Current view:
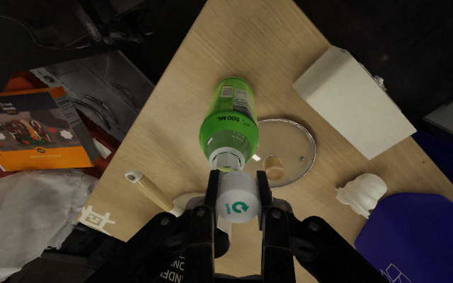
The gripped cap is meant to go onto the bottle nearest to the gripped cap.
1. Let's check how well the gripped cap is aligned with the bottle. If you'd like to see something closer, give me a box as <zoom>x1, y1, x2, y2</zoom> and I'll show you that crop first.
<zoom>180, 140, 280, 240</zoom>
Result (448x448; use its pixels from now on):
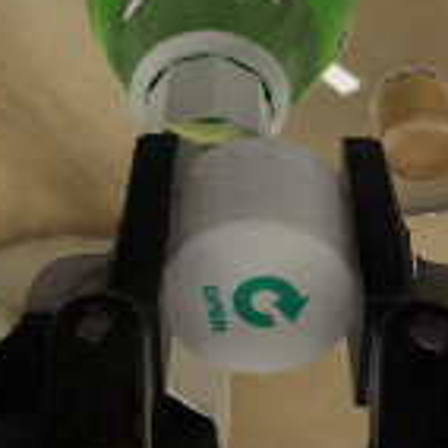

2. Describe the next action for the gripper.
Swing the gripped cap's tail end 6° away from the camera, pivoting on its leading end. Shift the gripped cap 10.0 mm left and 4.1 mm away from the camera. Then slide it straight on.
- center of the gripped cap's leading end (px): [258, 210]
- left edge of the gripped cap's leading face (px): [170, 204]
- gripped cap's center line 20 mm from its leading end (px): [258, 299]
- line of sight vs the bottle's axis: 43°
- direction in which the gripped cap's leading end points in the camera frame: [0.06, -0.43, 0.90]
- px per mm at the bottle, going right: 5.4
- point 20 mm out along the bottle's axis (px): [196, 246]
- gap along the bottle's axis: 15.0 mm
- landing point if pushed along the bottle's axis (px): [259, 149]
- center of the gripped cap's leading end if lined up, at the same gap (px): [198, 223]
